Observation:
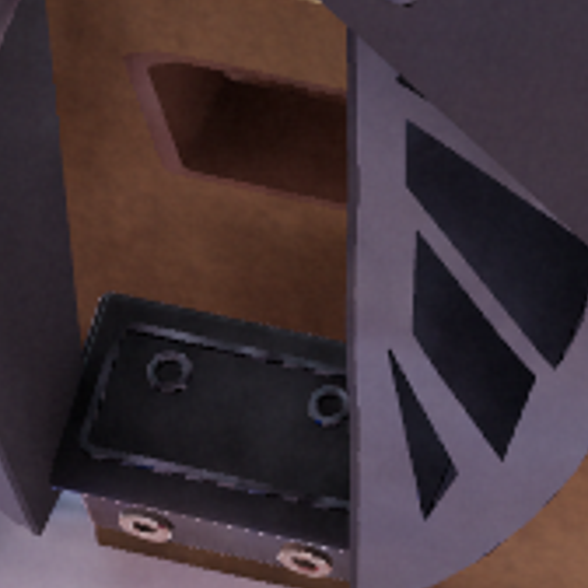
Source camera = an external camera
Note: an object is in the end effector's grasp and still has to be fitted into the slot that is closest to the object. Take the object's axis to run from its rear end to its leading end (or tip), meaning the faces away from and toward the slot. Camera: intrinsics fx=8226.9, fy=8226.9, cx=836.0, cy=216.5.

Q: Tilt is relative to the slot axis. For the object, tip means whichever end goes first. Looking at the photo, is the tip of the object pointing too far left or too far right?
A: It's pointing too far left.
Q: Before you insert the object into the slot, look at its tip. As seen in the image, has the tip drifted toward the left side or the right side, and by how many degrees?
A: The left side, 6 degrees
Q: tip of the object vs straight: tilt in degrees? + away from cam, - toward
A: -16°
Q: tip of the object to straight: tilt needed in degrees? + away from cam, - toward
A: +16°
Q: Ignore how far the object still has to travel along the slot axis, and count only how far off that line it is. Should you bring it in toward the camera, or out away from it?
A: In toward the camera
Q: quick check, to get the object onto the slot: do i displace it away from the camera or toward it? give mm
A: toward the camera, 10.9 mm
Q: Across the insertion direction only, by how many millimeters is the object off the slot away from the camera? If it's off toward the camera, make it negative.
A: +10.9 mm
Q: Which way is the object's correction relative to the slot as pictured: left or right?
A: Left
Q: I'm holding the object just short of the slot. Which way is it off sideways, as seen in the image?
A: Right.
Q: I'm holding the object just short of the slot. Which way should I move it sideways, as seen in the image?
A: Left.
